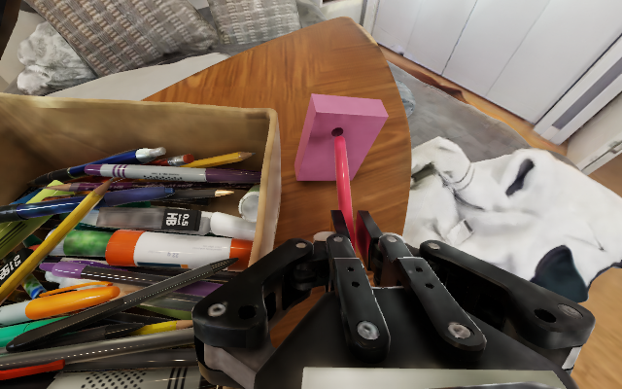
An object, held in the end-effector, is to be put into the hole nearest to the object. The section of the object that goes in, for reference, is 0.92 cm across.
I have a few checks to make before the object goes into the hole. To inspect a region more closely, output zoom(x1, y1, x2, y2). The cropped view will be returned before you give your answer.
zoom(280, 90, 380, 190)
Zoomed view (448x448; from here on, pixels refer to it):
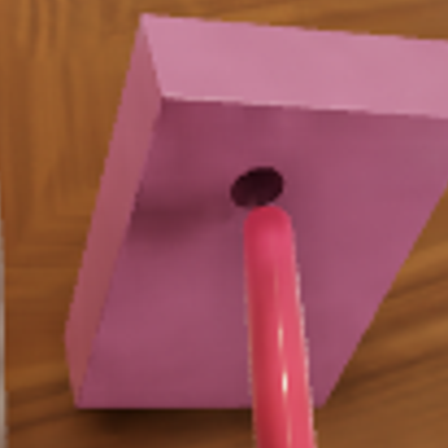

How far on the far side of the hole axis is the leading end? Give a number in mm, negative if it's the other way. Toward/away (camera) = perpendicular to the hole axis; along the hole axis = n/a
0.1

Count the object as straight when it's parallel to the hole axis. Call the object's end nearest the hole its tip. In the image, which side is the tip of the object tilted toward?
Right

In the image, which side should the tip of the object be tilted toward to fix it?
Left

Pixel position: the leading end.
[266, 216]

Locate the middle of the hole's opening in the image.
[257, 188]

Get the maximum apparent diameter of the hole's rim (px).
56

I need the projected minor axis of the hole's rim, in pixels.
39

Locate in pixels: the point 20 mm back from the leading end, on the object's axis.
[273, 302]

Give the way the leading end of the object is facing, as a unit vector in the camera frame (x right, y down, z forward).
[0.00, -0.85, 0.52]

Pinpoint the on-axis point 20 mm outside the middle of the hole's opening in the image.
[281, 268]

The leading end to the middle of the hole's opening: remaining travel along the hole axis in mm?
7.2 mm

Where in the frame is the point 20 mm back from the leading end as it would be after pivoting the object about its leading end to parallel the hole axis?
[291, 299]

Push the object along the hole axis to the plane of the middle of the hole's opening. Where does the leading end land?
[257, 188]

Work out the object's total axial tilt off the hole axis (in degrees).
8.9
